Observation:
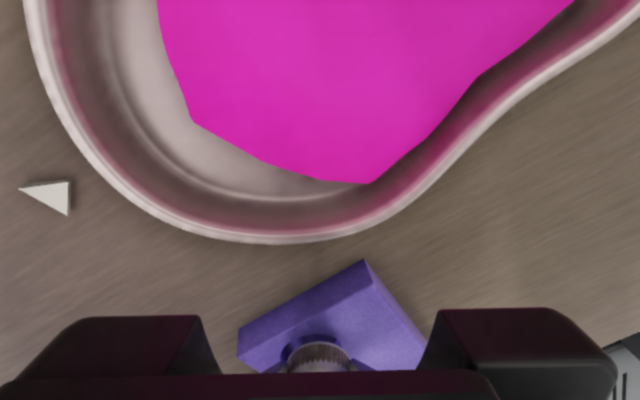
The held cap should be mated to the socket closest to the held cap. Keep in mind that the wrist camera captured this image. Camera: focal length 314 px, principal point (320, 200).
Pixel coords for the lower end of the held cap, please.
(318, 364)
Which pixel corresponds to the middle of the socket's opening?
(311, 354)
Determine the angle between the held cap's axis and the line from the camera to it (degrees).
49.9
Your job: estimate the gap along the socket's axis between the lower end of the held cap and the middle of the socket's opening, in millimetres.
5.9
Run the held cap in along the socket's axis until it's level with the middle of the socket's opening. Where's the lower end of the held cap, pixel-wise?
(316, 353)
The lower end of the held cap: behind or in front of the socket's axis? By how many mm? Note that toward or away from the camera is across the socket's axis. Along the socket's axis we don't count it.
0.2 mm behind
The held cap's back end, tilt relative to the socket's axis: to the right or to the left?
left
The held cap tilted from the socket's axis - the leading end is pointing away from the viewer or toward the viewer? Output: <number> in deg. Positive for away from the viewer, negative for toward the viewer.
9.7
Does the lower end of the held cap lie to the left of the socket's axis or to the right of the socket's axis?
right
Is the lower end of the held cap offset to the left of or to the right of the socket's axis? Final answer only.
right
